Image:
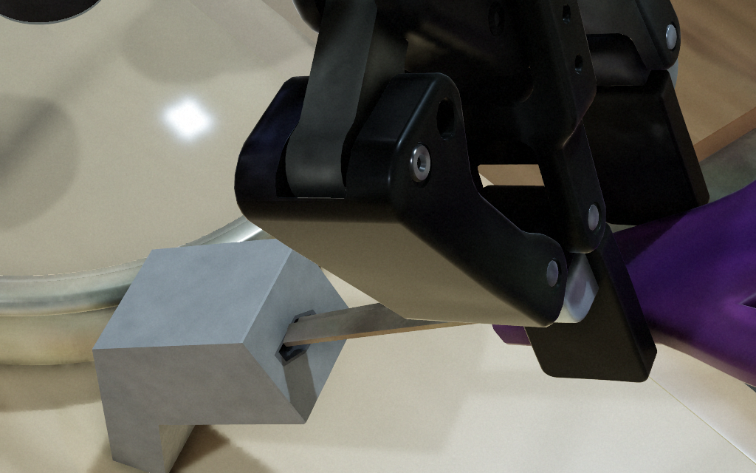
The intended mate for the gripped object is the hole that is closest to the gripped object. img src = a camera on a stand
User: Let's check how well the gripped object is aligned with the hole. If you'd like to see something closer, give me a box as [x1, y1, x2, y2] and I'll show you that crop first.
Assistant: [200, 210, 450, 460]
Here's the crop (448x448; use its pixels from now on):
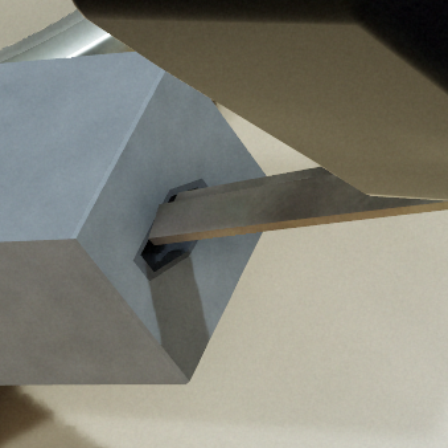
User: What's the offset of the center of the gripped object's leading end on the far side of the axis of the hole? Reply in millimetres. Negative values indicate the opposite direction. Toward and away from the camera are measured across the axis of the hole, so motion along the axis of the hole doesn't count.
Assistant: -3.7
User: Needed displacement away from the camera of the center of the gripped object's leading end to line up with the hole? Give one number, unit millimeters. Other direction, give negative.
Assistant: 3.7
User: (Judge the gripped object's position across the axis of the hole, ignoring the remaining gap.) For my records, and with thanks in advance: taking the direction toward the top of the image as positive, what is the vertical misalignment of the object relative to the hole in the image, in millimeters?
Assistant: +1.4 mm
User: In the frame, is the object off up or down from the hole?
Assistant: up
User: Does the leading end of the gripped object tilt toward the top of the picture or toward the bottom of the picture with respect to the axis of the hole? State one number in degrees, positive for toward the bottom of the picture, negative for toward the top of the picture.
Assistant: 5
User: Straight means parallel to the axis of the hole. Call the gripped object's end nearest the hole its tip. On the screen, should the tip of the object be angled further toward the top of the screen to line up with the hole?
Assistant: Yes
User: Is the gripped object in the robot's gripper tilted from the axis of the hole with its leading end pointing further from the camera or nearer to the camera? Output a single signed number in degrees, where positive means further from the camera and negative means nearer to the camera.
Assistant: 3
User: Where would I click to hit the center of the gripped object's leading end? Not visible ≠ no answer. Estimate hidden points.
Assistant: [161, 219]
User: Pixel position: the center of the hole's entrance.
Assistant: [176, 229]
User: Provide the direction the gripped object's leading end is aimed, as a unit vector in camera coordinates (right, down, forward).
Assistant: [-0.76, 0.15, 0.63]
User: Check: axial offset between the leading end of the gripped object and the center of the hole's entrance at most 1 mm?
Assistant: yes
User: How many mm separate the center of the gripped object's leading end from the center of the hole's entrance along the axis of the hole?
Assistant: 0.5 mm
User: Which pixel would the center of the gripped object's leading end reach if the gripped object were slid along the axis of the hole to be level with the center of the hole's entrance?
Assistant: [158, 219]
